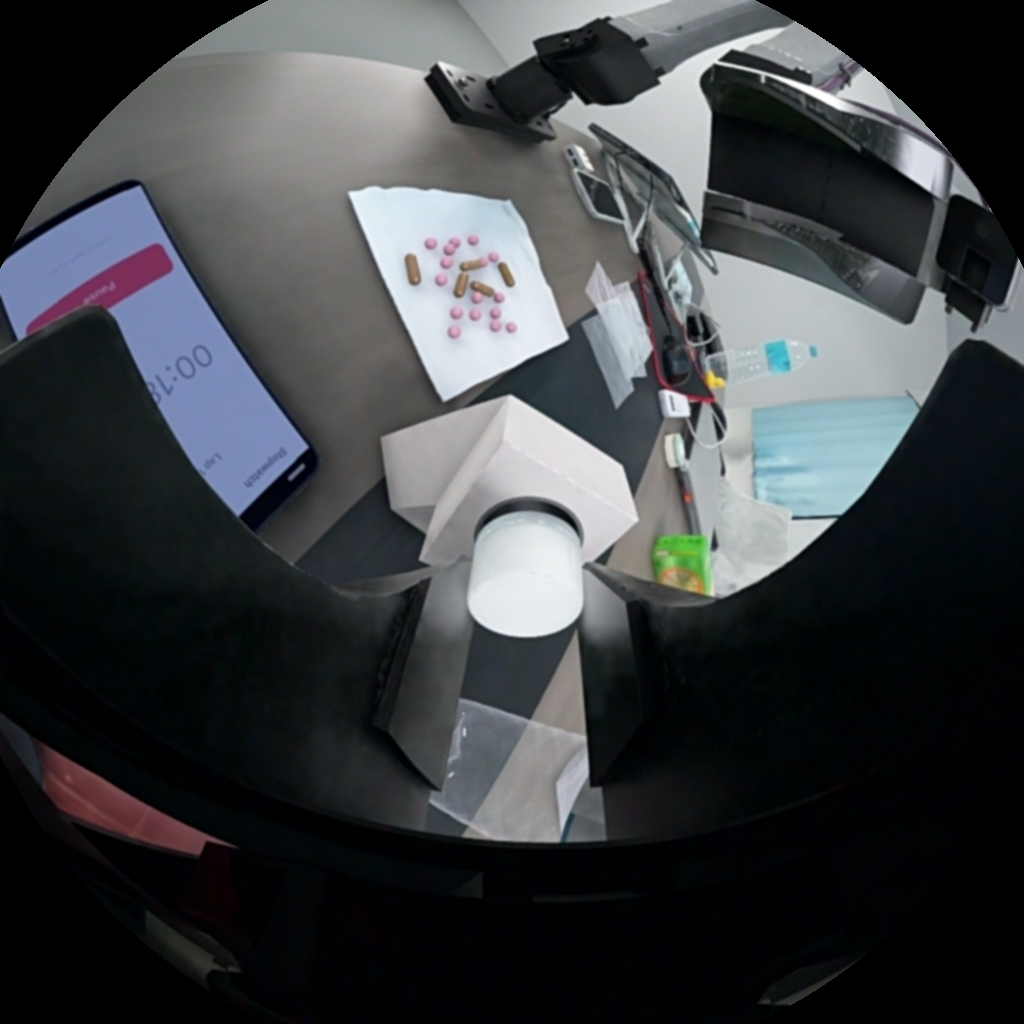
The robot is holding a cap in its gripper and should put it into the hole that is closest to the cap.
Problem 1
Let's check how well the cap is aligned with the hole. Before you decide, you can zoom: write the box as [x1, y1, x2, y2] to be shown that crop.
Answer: [430, 450, 620, 640]
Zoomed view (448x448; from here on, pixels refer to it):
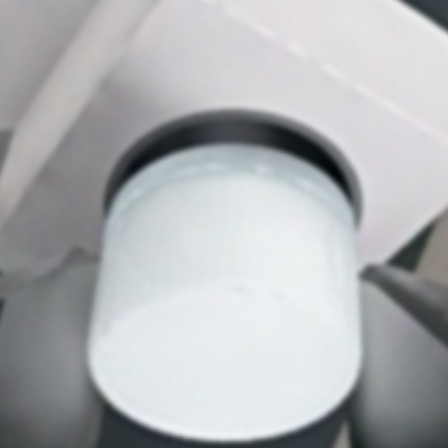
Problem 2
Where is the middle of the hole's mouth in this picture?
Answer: (232, 213)
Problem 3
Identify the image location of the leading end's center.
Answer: (230, 239)
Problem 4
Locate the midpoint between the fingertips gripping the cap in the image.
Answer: (226, 252)
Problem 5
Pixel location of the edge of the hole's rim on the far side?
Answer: (229, 293)
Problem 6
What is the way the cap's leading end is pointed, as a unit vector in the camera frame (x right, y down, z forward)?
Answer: [0.06, -0.66, 0.75]
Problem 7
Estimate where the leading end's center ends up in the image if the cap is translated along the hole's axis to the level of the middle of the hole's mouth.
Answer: (231, 195)
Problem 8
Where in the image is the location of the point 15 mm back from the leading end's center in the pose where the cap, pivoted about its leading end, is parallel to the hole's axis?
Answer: (226, 331)
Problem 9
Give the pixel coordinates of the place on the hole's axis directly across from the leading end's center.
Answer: (230, 257)
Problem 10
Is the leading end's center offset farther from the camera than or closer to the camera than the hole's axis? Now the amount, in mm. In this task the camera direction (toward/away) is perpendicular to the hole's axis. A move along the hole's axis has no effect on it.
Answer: 3.4 mm closer
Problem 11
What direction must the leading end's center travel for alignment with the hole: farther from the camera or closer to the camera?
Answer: farther
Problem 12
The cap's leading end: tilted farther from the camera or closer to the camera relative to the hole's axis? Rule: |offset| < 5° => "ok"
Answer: ok
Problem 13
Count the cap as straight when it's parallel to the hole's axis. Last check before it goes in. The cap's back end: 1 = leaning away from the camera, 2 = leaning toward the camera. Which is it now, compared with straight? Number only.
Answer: 1
